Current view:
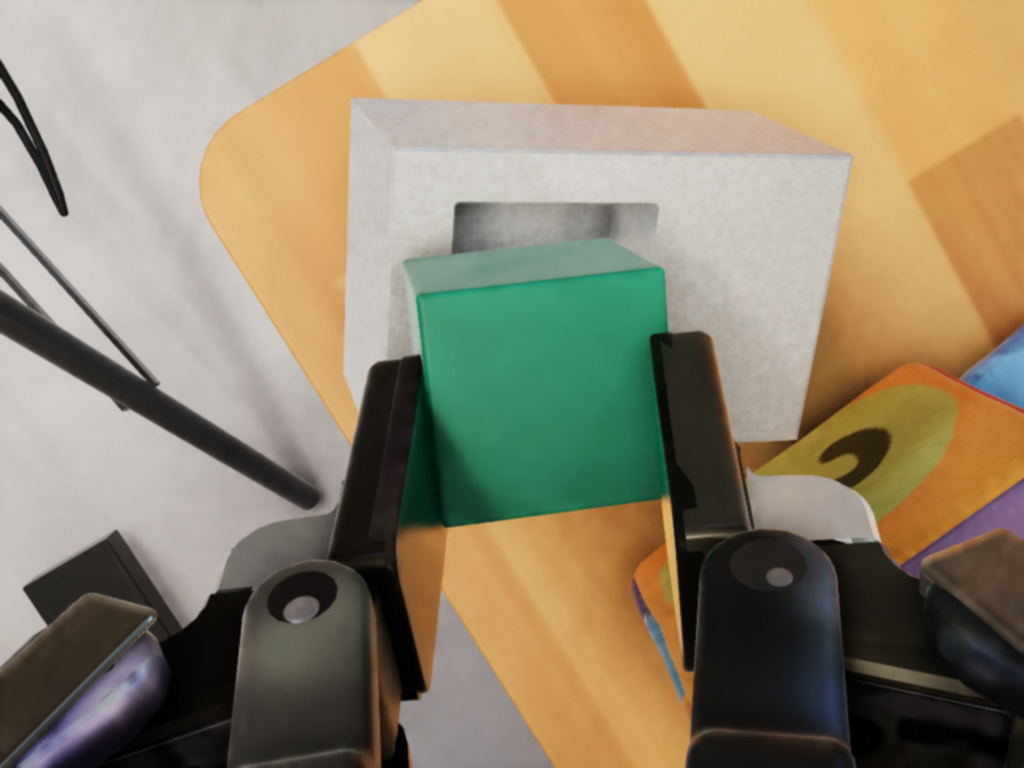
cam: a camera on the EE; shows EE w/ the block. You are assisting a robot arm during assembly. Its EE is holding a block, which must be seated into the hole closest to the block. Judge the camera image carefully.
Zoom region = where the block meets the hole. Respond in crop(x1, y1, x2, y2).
crop(310, 0, 830, 520)
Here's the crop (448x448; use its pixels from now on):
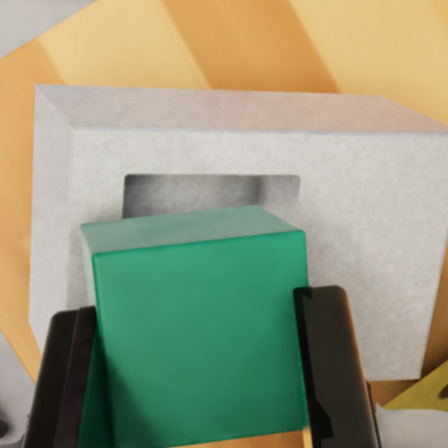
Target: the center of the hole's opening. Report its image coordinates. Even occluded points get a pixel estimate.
[206, 260]
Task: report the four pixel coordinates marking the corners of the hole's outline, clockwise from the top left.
[124, 173], [301, 174], [279, 337], [113, 345]
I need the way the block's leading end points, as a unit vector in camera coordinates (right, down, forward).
[-0.14, -0.24, 0.96]
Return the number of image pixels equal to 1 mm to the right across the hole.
5.6
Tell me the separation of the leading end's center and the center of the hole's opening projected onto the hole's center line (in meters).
0.0055 m
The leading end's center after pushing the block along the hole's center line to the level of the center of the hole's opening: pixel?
[168, 287]
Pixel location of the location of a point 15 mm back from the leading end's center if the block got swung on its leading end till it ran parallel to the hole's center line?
[205, 336]
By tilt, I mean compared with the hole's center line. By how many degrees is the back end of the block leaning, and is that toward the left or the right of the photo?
8°, toward the left.
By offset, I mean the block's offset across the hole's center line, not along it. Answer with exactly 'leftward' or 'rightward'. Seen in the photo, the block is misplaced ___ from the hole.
leftward
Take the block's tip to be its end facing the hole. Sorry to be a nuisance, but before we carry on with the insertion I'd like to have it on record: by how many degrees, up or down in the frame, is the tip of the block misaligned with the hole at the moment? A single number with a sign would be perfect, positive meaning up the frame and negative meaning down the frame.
-11°
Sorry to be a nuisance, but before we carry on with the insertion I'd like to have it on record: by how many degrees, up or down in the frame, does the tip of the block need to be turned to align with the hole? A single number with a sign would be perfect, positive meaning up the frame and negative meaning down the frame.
+11°
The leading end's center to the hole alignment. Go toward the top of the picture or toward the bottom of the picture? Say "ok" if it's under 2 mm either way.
up
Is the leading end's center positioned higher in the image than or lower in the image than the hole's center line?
lower
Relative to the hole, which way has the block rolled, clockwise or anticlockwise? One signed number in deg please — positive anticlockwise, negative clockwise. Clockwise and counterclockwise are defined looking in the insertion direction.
8
